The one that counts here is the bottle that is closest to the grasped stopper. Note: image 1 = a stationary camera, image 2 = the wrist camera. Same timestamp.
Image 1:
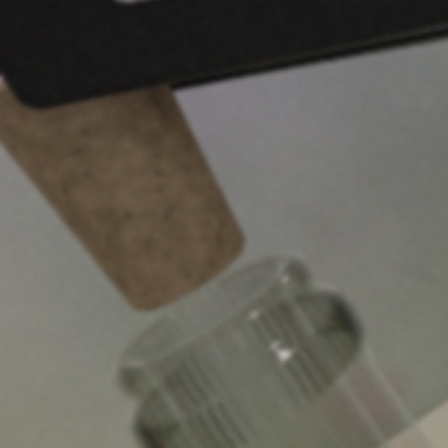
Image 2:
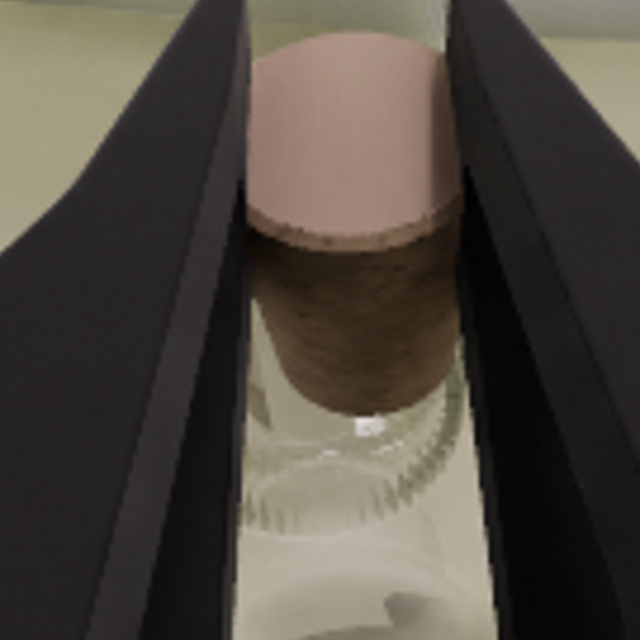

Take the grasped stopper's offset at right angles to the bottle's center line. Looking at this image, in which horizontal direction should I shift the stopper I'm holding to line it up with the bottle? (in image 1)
To the left.

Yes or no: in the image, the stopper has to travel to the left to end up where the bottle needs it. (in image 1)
Yes

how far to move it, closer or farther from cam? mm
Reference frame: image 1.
closer, 7 mm
